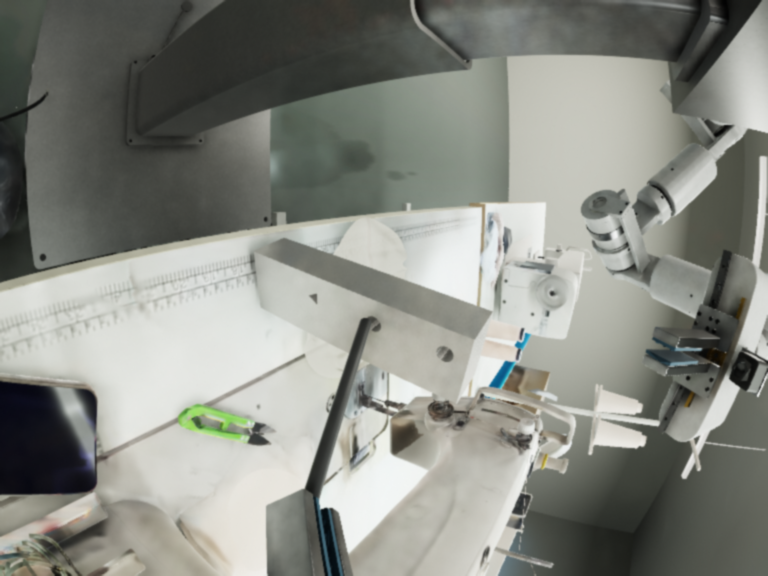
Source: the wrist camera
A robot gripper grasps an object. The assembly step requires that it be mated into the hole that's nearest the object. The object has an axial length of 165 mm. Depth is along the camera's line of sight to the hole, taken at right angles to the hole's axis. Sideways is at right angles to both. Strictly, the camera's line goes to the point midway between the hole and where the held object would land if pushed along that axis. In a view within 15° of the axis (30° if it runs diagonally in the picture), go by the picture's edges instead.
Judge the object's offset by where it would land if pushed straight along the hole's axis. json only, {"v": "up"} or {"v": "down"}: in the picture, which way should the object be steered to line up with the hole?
{"v": "down"}
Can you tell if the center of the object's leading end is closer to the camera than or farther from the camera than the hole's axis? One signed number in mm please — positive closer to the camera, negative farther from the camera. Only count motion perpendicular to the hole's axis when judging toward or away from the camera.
-1.8
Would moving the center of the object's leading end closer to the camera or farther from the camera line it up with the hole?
Closer
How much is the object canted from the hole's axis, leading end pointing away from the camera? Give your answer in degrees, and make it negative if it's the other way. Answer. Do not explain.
10
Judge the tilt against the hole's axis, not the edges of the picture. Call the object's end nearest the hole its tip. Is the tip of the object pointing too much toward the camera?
No
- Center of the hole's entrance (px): (373, 324)
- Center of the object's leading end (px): (365, 322)
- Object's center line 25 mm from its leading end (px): (356, 350)
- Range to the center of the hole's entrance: 21.9 cm
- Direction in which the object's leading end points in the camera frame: [0.16, -0.56, 0.81]
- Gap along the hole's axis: 2.3 mm
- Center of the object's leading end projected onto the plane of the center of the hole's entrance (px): (367, 320)
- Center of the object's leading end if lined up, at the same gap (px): (371, 325)
